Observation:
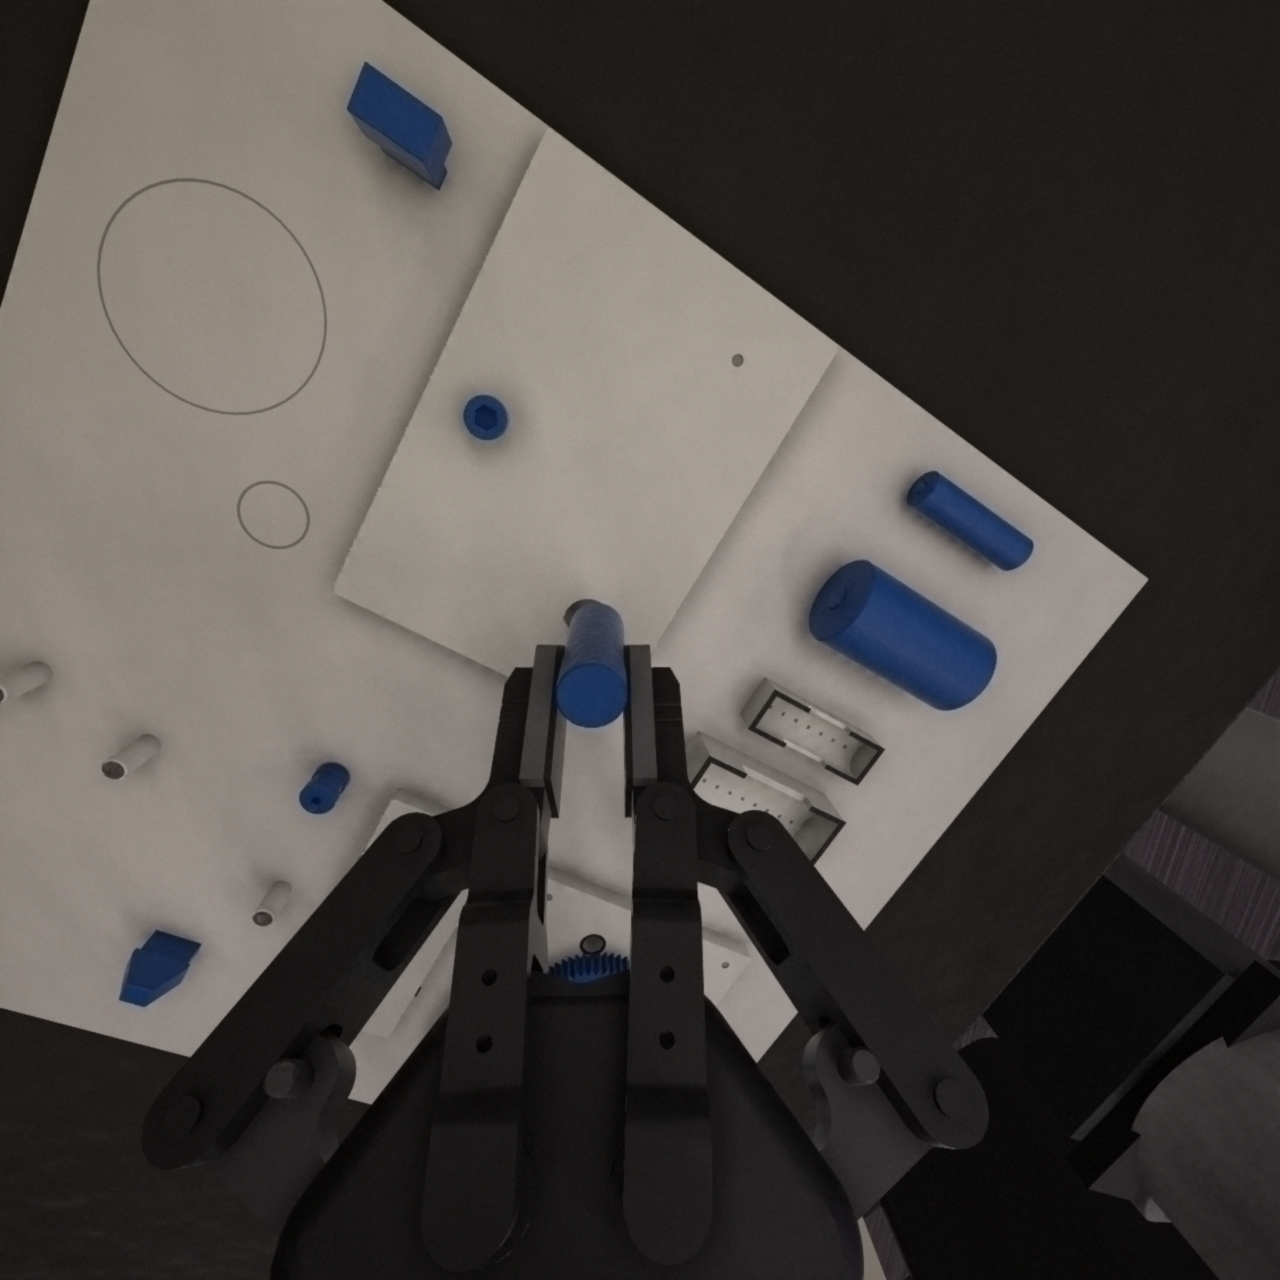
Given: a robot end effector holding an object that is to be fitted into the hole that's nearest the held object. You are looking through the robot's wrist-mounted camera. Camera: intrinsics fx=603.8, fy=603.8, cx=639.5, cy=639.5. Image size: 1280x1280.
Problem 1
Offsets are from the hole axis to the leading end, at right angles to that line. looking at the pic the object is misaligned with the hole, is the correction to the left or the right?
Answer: to the left
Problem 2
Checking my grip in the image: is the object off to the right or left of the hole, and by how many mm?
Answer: Right, 2.8 mm
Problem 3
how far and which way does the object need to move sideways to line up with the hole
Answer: 2.8 mm left
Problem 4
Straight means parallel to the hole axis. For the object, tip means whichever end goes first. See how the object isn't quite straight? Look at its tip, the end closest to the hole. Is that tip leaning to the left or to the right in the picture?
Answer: Right
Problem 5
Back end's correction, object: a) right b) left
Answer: a
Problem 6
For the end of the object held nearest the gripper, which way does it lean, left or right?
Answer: left
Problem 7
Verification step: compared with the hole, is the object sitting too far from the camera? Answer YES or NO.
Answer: NO
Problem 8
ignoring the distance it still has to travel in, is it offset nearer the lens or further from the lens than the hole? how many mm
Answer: nearer the lens, 7.3 mm
